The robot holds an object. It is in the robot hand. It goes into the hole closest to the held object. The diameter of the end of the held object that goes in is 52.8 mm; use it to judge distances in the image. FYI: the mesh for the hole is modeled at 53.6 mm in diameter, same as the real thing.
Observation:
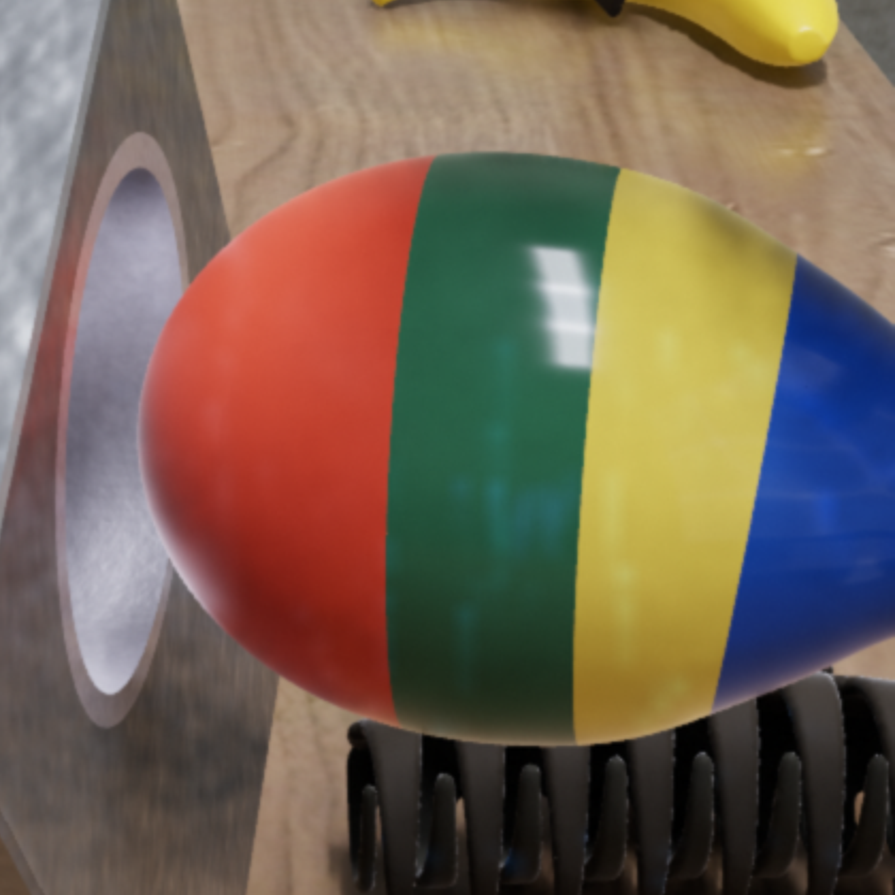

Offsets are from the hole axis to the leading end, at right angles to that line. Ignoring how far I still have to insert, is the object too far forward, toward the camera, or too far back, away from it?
It's too far forward.

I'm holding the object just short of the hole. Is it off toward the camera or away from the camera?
It's off toward the camera.

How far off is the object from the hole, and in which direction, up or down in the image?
2.5 mm up

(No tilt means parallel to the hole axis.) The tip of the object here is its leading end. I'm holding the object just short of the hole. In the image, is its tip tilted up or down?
Up

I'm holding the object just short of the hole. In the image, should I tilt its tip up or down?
Down

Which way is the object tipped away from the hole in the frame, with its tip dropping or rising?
rising
